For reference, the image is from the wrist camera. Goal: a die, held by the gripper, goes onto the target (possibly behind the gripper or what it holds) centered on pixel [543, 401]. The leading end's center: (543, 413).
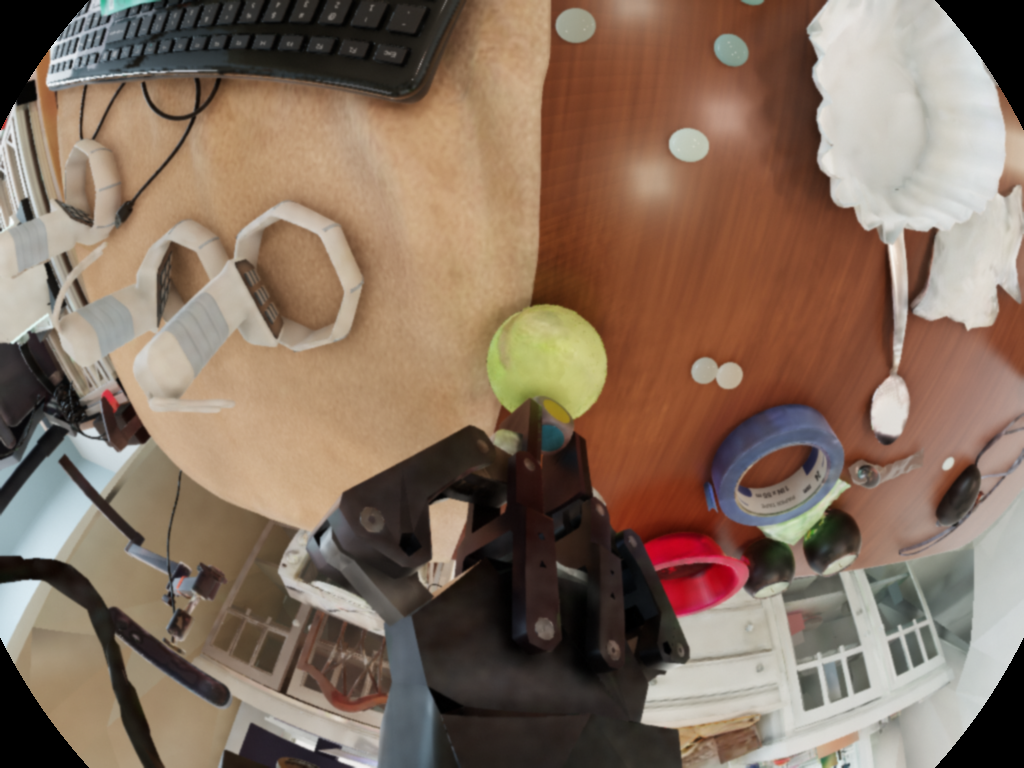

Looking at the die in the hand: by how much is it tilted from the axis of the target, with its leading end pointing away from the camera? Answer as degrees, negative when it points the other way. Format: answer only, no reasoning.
6
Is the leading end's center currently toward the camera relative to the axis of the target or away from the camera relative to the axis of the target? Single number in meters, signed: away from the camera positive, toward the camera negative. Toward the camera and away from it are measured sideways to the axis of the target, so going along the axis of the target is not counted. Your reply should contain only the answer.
0.0047
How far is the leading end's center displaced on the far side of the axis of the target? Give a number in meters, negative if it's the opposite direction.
0.0047
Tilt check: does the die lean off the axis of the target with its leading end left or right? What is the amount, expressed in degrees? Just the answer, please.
Left, 5°
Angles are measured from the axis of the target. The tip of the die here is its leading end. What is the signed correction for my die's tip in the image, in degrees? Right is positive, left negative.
5°
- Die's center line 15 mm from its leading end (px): (544, 432)
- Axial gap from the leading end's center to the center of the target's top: 0.0031 m
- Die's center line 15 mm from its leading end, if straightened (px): (541, 435)
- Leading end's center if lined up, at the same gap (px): (542, 405)
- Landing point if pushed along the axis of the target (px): (543, 409)
